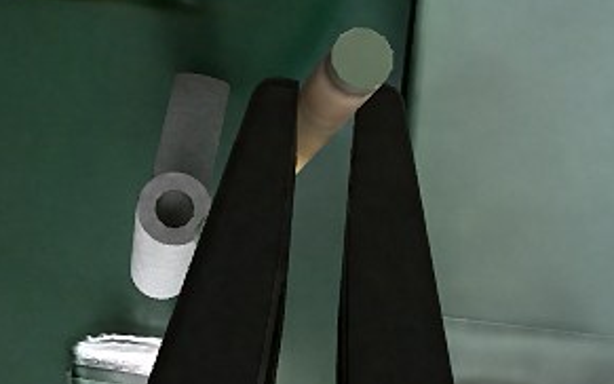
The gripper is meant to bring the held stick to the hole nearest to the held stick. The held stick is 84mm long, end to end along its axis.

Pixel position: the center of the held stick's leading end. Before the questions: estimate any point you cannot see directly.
[210, 237]
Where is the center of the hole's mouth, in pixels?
[174, 208]
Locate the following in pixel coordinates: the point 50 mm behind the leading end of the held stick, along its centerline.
[279, 156]
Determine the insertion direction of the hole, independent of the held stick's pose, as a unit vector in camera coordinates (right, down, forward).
[-0.06, 0.28, 0.96]
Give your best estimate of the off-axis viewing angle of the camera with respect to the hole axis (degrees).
13°
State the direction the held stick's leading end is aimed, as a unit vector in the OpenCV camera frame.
[-0.12, 0.25, 0.96]
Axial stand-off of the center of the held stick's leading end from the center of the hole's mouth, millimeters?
Can't tell exactly from nearly end-on: roughly 0 to 19 mm. A side view would help.
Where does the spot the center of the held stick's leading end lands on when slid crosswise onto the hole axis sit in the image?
[179, 189]
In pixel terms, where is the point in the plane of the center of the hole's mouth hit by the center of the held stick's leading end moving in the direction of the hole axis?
[204, 254]
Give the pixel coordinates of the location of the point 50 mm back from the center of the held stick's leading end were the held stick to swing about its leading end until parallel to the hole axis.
[247, 138]
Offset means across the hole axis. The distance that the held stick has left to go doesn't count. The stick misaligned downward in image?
Yes
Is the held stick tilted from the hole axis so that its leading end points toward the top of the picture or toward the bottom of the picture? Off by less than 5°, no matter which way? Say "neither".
neither
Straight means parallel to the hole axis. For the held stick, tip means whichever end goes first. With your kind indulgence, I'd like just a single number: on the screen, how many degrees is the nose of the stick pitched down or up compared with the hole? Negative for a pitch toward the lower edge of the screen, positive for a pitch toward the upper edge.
+2°
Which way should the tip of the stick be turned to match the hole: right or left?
Right
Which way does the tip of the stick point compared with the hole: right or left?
Left
